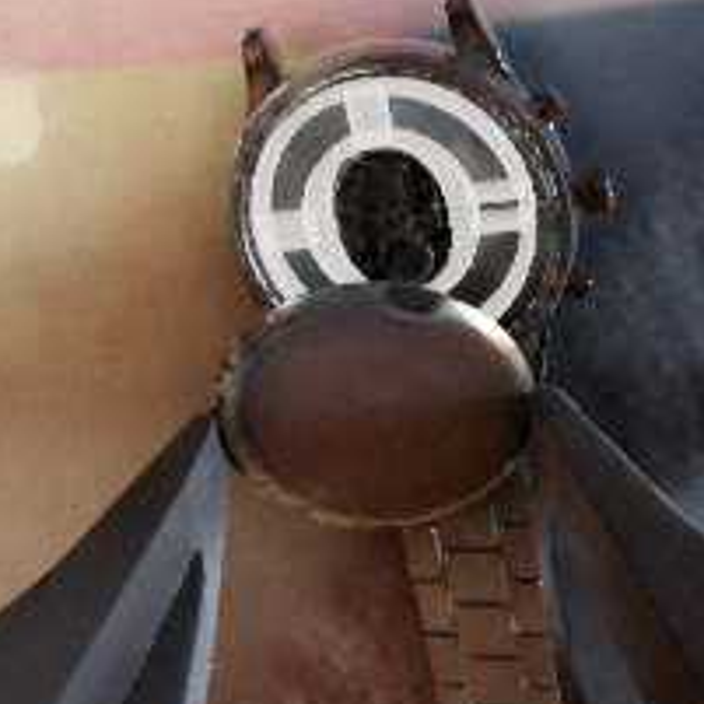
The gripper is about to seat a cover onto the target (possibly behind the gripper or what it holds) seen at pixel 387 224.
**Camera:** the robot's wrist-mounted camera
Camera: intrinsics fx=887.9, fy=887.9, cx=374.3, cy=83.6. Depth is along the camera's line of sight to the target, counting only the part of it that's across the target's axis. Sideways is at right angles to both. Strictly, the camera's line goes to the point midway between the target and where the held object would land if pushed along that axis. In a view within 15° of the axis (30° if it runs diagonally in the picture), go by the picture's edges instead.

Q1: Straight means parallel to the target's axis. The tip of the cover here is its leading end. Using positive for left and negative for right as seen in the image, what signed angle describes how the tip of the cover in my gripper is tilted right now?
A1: 16°
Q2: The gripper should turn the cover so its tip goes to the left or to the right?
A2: So the tip goes to the right.
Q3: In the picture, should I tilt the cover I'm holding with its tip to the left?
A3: No
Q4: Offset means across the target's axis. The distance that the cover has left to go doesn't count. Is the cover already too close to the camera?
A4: No
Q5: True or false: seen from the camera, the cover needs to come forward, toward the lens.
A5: True
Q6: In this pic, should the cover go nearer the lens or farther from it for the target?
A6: Nearer
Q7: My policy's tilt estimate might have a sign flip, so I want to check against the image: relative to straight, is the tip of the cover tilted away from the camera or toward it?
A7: The tip is tilted toward the camera.
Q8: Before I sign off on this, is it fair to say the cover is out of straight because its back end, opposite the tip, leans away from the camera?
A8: Yes
